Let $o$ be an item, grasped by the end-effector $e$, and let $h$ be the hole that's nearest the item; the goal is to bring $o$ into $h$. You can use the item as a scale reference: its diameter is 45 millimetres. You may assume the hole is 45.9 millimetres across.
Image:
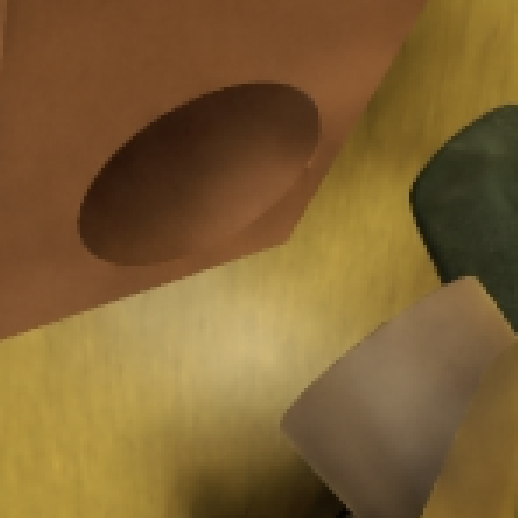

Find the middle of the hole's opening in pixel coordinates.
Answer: [213, 181]
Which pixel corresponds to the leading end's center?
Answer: [383, 353]
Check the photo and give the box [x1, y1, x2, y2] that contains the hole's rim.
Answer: [78, 82, 320, 265]
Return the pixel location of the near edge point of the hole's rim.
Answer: [158, 118]
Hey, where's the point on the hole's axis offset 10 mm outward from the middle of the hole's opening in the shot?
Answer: [247, 223]
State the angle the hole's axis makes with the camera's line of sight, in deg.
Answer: 61°
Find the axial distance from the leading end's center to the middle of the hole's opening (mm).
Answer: 42 mm
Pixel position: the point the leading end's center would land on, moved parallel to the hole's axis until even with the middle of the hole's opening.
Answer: [247, 187]
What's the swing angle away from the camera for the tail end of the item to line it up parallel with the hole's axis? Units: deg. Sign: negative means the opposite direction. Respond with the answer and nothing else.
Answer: +1
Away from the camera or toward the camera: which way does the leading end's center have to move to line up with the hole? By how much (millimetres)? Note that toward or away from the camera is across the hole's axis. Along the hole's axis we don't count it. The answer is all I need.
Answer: Toward, 9 mm
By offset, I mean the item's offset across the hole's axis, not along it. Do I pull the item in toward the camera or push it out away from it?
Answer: Pull it in toward the camera, 9 mm.
